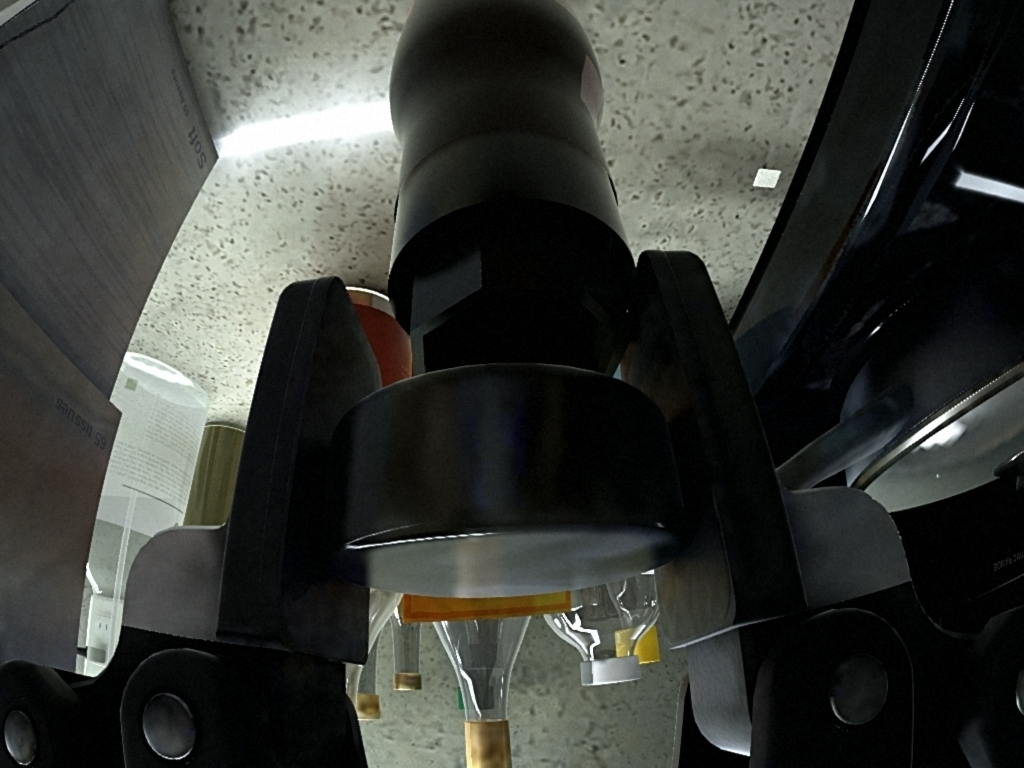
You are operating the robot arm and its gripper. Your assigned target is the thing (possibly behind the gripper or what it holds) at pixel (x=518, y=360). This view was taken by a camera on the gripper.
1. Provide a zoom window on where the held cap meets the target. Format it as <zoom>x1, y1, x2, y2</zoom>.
<zoom>250, 100, 800, 650</zoom>
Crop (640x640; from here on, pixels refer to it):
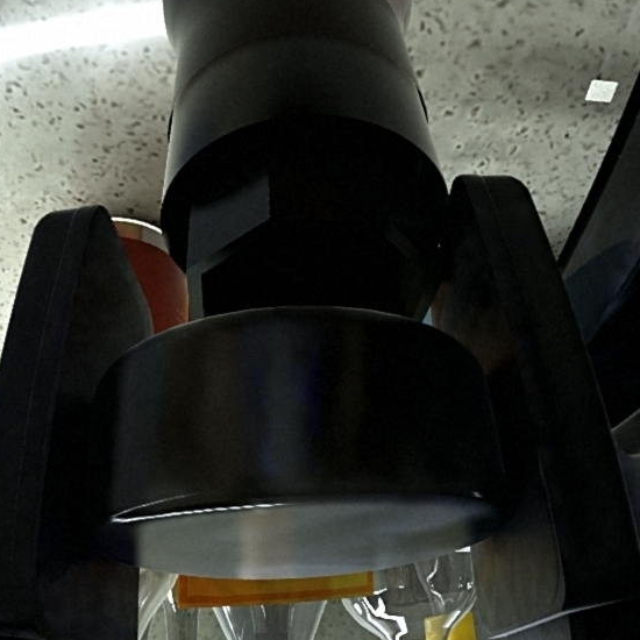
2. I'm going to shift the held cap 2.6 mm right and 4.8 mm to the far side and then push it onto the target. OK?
Yes. It's already straight, so go ahead.
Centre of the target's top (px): (312, 303)
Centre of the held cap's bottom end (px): (291, 406)
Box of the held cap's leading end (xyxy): [96, 297, 483, 466]
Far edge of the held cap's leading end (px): (298, 465)
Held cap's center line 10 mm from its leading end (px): (297, 522)
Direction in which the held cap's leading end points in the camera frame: [-0.06, -0.86, 0.51]
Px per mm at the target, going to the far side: 5.5
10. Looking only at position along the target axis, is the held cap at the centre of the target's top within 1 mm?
No
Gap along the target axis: 13.5 mm
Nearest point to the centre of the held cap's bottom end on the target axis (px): (322, 426)
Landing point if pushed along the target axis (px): (284, 276)
